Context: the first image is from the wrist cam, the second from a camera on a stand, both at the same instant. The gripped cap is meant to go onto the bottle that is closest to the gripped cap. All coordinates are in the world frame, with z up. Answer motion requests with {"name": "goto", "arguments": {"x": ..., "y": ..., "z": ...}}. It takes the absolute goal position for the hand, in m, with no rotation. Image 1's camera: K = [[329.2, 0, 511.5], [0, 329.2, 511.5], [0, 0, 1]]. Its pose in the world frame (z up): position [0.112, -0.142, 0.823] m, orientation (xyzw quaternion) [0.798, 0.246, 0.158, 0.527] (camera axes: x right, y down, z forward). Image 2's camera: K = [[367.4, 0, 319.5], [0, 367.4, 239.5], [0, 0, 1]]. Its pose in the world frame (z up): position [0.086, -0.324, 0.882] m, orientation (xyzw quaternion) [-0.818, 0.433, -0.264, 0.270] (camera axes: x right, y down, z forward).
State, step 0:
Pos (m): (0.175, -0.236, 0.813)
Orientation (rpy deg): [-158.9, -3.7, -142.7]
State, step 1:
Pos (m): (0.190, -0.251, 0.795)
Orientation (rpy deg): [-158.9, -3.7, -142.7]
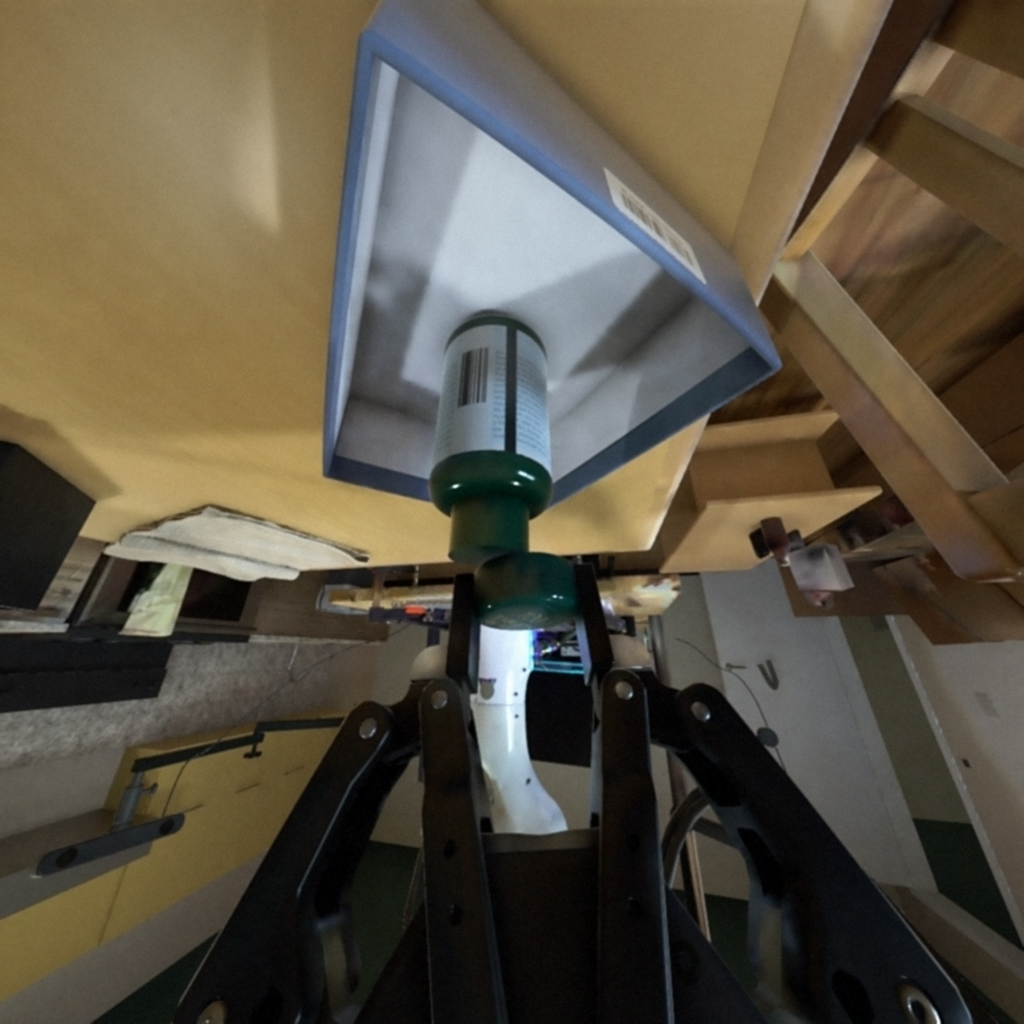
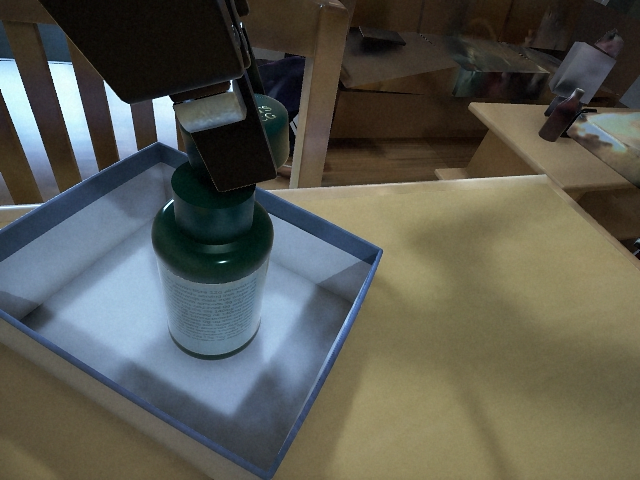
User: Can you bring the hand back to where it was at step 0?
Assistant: {"name": "goto", "arguments": {"x": 0.175, "y": -0.236, "z": 0.813}}
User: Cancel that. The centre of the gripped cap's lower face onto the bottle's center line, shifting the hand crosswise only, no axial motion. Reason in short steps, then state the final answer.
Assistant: Now at (0.190, -0.251, 0.795)
Move by (-0.016, -0.001, 0.000)
x: 0.190 - 0.016 = 0.174
y: -0.251 - 0.001 = -0.252
z: 0.795 + 0.000 = 0.795
So: {"name": "goto", "arguments": {"x": 0.174, "y": -0.252, "z": 0.795}}
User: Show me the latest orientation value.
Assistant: [-158.9, -3.7, -142.7]
